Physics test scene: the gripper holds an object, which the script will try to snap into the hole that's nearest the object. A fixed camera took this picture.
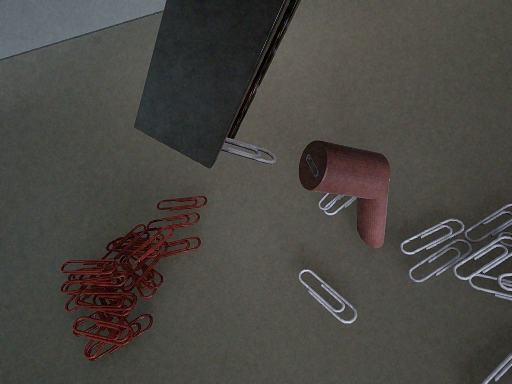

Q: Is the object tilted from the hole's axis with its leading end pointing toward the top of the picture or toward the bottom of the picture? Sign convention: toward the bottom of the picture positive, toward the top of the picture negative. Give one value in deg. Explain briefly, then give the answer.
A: Leading end at (276, 159)
10 mm back along its center line: (248, 151)
If it were straight, that would be at (248, 154)
The difference has a component of 3.3 px toward the top of the picture
At about 3.14 px/mm, that's 3.3 / 3.14 = 1.1 mm
Its rear end leans asin(1.1 / 10) = 6° that way, so its leading end points toward the bottom of the picture
Answer: 6
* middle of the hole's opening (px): (312, 165)
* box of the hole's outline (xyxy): [307, 155, 317, 175]
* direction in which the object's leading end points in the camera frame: [0.90, 0.23, 0.36]
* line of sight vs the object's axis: 67 degrees
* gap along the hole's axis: 14.3 mm
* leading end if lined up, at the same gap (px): (275, 158)
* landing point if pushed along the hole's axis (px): (312, 165)
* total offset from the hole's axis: 0.3 mm
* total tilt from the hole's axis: 7 degrees
